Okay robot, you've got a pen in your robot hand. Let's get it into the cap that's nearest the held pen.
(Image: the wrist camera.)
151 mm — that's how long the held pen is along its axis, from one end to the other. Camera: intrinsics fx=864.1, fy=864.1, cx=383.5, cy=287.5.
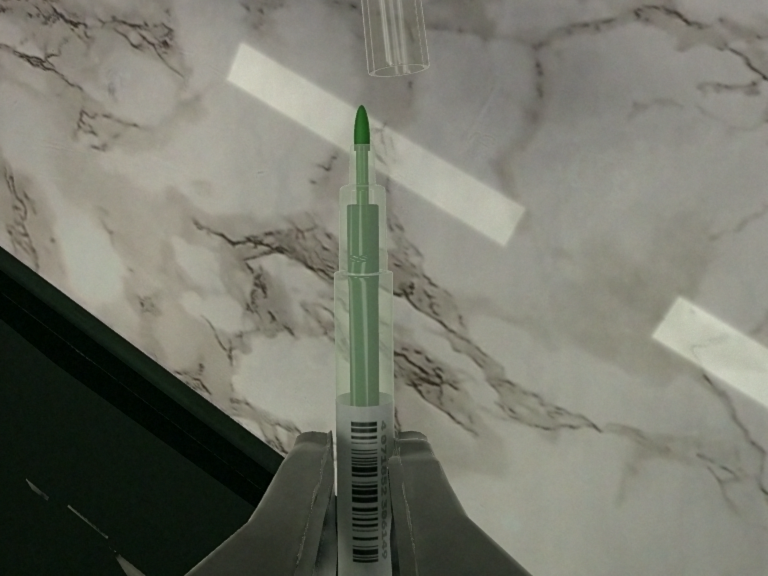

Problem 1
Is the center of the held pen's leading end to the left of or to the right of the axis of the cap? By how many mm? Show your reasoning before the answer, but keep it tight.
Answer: Leading end at (361, 104), cap at (399, 70)
Gap along the axis ≈ 6.2 mm
Pushed straight in, it lands at (356, 65)
Its miss has a component of 41.2 px to the left
Scale that way ≈ 6.08 px/mm
Offset = 41.2 / 6.08 = 6.8 mm
Answer: 6.8 mm left

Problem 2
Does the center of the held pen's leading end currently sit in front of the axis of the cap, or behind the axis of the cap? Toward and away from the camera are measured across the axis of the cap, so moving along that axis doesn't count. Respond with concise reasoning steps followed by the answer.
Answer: Leading end at (361, 104), cap at (399, 70)
Gap along the axis ≈ 6.2 mm
Pushed straight in, it lands at (356, 65)
Its miss has a component of 9.8 px toward the viewer
Scale that way ≈ 1.08 px/mm
Offset = 9.8 / 1.08 = 9.1 mm
Answer: in front

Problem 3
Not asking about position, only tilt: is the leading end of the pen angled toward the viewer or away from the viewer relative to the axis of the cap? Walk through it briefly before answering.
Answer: If it were straight, the pen would be seen about 82° from end-on
It's seen about 86° from end-on
Its tail end leans 86 - 82 = 4° away from the viewer, so its leading end points toward the viewer
Answer: toward

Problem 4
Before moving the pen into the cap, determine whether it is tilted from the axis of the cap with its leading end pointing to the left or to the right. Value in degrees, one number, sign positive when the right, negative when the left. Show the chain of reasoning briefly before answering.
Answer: Leading end at (361, 104)
50 mm back along its center line: (365, 408)
If it were straight, that would be at (398, 411)
The difference has a component of 33.3 px to the left
At about 6.02 px/mm, that's 33.3 / 6.02 = 5.5 mm
Its tail end leans asin(5.5 / 50) = 6° that way, so its leading end points to the right
Answer: 6

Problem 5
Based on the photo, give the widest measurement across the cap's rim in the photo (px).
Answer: 50

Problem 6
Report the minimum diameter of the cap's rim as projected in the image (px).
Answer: 9

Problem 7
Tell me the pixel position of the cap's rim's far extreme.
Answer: (398, 74)

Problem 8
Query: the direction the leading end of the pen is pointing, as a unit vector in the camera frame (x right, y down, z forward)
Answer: [-0.01, -0.99, -0.14]

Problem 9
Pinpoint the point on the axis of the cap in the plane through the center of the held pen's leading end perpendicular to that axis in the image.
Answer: (403, 107)
